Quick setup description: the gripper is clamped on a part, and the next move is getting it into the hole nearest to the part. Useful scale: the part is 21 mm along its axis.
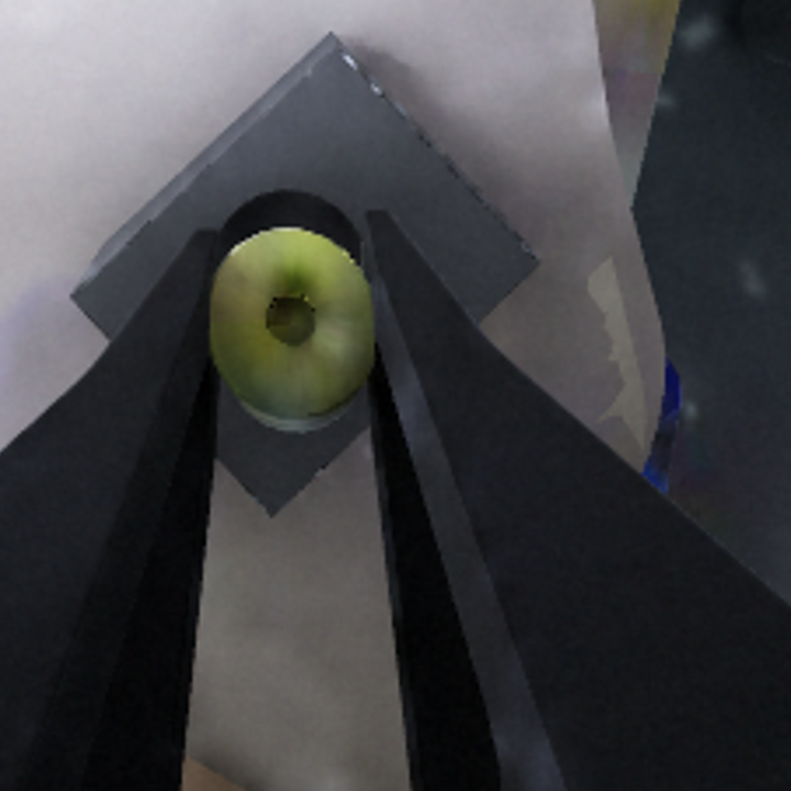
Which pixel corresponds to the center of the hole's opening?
(290, 270)
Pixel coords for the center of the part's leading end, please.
(292, 344)
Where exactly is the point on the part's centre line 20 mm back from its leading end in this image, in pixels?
(291, 313)
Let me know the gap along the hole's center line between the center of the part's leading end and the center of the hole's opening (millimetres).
25.8 mm
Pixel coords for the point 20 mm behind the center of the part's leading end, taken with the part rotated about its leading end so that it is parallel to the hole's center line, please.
(292, 433)
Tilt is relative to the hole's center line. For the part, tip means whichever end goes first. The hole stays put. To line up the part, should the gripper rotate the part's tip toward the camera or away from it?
Rotate the tip 34° toward the camera.
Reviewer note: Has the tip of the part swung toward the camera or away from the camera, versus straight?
The tip has swung 34° away from the camera.
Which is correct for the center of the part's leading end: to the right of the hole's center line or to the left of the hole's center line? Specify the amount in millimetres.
Right, 0.4 mm
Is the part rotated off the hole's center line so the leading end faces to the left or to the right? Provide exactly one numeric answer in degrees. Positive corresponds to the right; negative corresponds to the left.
1
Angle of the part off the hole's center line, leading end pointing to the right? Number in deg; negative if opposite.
1
